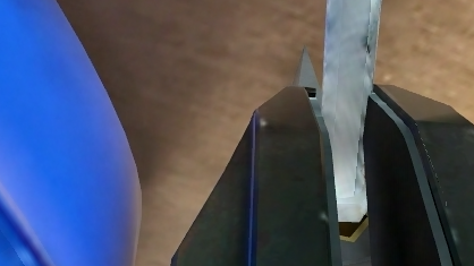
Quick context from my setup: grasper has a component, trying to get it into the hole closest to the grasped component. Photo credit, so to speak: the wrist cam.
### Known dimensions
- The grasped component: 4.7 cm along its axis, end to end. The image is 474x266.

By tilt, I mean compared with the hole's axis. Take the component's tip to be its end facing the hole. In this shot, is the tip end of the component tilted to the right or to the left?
It's tilted to the right.
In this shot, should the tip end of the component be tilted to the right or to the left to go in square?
It should be tilted to the left.
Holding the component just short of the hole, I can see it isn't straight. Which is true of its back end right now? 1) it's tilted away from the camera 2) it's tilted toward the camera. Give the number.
2
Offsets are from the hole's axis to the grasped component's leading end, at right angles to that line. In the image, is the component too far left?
No
